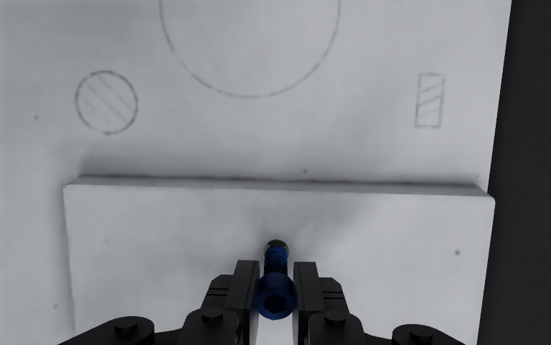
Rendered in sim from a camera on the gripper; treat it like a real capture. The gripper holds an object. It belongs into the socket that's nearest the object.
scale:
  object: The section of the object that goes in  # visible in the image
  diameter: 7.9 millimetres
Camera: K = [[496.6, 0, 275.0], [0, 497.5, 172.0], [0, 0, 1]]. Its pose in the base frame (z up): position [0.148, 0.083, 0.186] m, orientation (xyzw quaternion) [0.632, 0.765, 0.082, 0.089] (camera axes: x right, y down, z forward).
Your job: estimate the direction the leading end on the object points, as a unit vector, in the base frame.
[-0.15, -0.05, -0.99]
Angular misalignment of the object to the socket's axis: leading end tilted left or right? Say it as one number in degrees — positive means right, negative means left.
-2
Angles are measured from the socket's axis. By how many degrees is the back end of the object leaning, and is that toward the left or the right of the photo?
2°, toward the right.
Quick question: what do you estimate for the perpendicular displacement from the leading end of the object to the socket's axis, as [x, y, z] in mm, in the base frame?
[-0.1, 0.0, 0.0]
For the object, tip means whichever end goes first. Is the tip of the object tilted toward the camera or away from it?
toward
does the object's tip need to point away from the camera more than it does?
yes
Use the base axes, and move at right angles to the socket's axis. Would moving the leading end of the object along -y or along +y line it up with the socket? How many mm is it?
0.0 mm
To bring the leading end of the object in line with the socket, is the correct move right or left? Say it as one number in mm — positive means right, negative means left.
0.0
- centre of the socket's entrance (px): [276, 251]
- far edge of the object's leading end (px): [275, 263]
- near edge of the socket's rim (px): [277, 239]
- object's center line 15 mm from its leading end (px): [275, 279]
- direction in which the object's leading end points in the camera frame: [0.01, -0.39, 0.92]
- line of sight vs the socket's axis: 23 deg
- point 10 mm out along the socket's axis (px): [275, 263]
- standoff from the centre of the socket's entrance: 1.9 mm
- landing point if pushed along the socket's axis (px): [276, 251]
